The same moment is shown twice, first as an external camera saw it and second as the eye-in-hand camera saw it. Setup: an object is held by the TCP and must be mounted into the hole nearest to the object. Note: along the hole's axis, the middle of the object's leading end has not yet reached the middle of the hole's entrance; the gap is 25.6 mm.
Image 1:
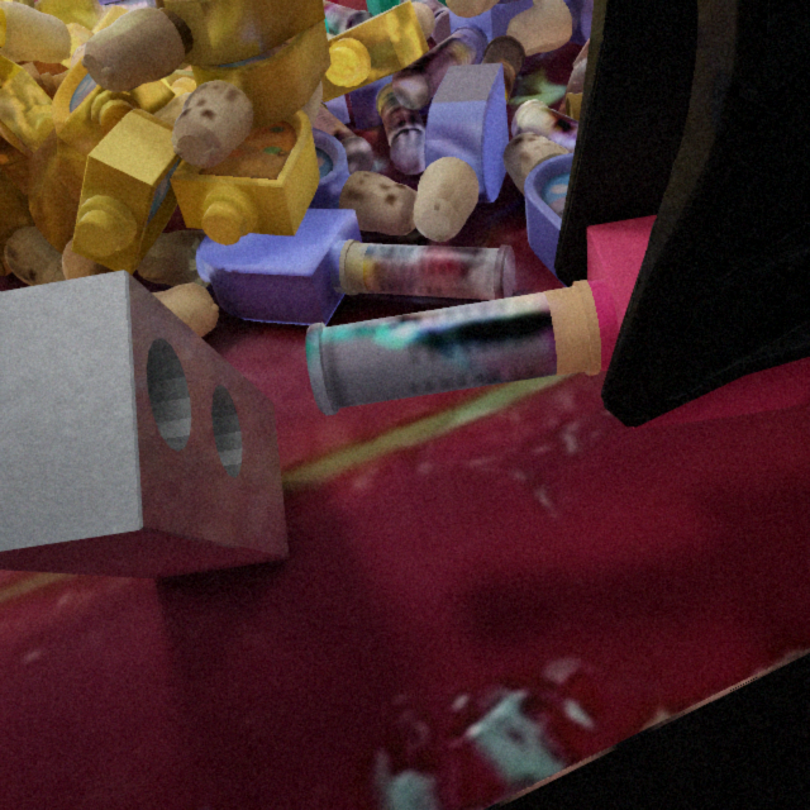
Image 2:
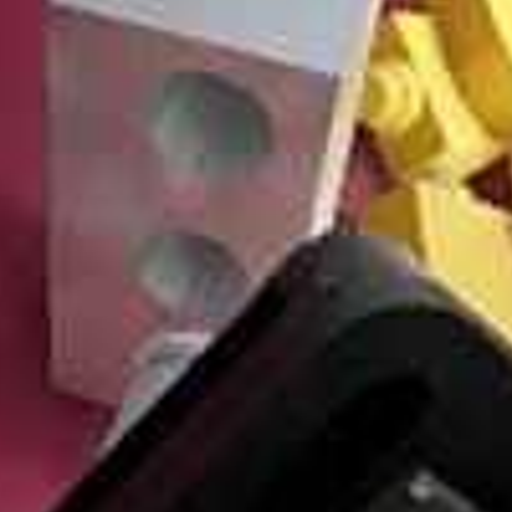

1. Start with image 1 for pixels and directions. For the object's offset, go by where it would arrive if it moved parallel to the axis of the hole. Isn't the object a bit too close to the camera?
Yes
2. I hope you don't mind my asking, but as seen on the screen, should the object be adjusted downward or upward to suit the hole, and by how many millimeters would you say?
Downward, 11.6 mm
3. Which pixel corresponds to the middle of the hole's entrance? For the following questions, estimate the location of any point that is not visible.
(227, 431)
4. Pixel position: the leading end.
(316, 370)
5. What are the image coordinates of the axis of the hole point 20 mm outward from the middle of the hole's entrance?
(304, 418)
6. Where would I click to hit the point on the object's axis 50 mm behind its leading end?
(515, 338)
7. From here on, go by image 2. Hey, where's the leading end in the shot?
(204, 372)
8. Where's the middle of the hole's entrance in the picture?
(191, 274)
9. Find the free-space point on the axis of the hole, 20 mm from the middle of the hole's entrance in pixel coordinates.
(156, 352)
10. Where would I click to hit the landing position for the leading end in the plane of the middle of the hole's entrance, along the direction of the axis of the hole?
(245, 268)
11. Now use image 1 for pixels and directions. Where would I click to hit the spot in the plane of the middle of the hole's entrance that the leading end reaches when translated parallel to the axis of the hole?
(216, 386)
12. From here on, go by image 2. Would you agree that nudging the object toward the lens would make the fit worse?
Yes
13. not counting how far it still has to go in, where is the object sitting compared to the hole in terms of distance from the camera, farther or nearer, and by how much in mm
nearer, 7.8 mm
